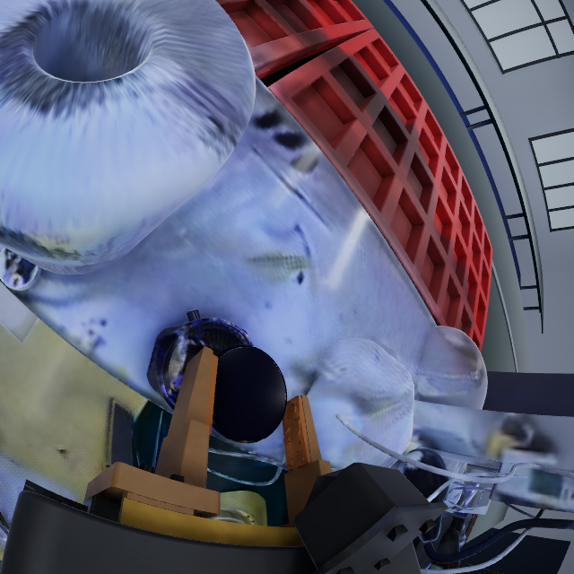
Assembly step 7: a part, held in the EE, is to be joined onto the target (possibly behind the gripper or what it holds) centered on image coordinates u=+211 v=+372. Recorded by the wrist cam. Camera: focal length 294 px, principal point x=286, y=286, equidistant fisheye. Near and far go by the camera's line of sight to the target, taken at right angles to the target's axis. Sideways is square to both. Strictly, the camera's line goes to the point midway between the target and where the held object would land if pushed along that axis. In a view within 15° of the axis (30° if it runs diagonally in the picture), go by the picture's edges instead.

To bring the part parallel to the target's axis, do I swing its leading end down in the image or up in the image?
Up
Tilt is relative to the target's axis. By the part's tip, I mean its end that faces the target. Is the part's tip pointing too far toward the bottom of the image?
Yes
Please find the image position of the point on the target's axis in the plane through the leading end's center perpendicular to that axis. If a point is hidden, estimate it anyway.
x=219, y=375
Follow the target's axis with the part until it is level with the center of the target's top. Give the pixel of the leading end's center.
x=237, y=390
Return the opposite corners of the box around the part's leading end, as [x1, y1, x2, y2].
[200, 345, 284, 442]
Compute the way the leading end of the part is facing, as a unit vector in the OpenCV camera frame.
[-0.65, 0.33, 0.68]
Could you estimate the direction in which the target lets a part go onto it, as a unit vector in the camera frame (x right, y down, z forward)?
[-0.62, 0.07, 0.78]
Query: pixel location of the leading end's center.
x=245, y=393
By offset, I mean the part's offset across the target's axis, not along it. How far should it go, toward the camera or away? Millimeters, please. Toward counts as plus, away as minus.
+15.8 mm
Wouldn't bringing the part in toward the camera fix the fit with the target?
Yes
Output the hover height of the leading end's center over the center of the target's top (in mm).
7.8 mm
